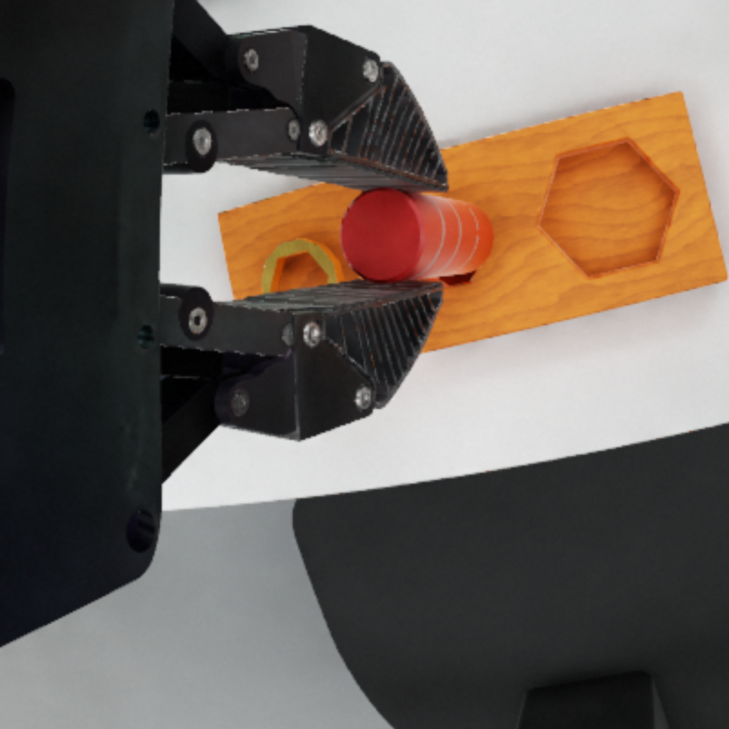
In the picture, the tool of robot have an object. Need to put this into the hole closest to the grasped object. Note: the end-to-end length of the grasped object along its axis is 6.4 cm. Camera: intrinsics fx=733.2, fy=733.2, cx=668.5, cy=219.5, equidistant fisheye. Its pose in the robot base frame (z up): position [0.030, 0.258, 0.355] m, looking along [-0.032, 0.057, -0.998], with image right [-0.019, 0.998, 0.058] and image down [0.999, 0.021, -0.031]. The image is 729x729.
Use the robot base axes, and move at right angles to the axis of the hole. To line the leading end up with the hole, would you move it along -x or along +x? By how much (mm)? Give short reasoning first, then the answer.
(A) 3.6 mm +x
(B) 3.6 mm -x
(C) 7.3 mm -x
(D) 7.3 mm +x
Move right ≈ -5.7 mm, along [-0.02, 1.00, 0.00]
Move toward the bottom of the picture ≈ 3.5 mm, along [1.00, 0.02, 0.00]
x: -5.7 × -0.02 + 3.5 × 1.0 = 3.6 mm
=> A
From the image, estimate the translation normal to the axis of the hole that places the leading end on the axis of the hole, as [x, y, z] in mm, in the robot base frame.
[3.6, -5.6, 0.0]
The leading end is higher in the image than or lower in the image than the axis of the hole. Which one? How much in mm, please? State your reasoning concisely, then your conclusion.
Leading end at (460, 237), hole at (445, 247)
Gap along the axis ≈ 3.2 mm
Pushed straight in, it lands at (462, 237)
Its miss has a component of 10.6 px toward the top of the picture
Scale that way ≈ 2.99 px/mm
Offset = 10.6 / 2.99 = 3.5 mm
=> 3.5 mm higher
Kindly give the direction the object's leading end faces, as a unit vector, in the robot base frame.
[0.00, 0.09, -1.00]
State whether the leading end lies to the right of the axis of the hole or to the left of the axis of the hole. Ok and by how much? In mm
5.7 mm right
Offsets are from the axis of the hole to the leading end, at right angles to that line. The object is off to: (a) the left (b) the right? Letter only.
b
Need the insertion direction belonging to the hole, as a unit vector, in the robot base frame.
[0.00, 0.00, -1.00]
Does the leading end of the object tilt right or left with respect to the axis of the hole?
right
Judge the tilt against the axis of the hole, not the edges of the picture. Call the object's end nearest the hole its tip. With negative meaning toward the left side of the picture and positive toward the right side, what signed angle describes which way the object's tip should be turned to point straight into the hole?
-5°
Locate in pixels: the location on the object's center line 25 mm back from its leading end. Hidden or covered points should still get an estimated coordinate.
(433, 236)
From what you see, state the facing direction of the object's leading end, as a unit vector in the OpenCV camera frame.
[0.04, 0.03, 1.00]
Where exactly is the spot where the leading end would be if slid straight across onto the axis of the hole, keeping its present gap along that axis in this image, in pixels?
(443, 248)
